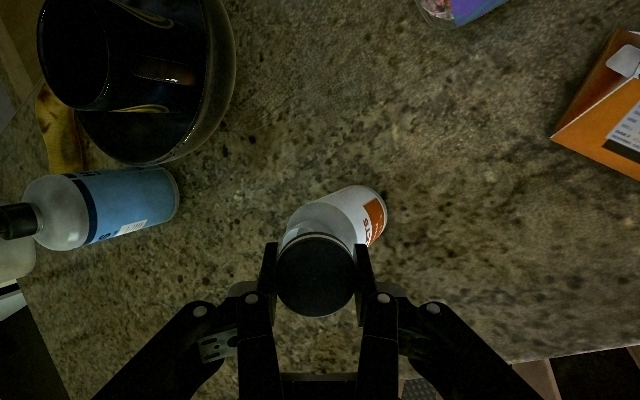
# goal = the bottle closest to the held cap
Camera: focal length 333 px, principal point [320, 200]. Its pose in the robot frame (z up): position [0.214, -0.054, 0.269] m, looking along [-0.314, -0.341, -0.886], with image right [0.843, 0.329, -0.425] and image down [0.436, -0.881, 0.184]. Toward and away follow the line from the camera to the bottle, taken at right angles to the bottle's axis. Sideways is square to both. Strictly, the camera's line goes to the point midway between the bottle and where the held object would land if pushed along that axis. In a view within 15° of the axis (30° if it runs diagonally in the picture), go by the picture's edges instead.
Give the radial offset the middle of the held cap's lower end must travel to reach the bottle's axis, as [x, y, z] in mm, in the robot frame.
[-16.4, -7.1, 0.0]
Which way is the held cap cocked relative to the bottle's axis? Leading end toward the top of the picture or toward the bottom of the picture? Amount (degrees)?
16° up
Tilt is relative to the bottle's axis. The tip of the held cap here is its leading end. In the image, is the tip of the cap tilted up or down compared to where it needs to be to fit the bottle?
up
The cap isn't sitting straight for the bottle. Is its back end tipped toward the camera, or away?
Toward
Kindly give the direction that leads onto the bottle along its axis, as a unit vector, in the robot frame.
[0.00, 0.00, -1.00]
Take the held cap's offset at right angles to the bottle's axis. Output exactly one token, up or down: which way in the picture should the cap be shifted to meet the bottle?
up
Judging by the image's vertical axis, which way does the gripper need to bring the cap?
Up
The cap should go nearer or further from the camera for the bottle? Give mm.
Further, 13.9 mm.
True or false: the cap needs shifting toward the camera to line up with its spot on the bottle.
False
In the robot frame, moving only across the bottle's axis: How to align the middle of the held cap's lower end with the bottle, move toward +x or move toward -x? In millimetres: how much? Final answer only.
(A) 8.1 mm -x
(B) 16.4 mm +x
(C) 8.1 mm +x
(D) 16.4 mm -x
D
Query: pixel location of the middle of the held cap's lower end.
[315, 268]
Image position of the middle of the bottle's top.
[303, 251]
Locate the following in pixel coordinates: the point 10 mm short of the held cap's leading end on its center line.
[315, 276]
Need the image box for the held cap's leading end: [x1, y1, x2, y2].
[276, 231, 353, 304]
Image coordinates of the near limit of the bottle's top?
[321, 237]
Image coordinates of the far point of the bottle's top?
[286, 264]
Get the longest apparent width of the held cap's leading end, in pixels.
77
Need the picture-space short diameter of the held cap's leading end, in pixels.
73
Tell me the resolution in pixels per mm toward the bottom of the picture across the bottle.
1.7
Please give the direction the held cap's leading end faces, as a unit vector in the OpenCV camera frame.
[-0.02, -0.19, 0.98]
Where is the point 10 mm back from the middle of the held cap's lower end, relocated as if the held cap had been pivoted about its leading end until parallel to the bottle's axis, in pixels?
[306, 276]
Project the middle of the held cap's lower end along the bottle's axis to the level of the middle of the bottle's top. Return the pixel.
[331, 255]
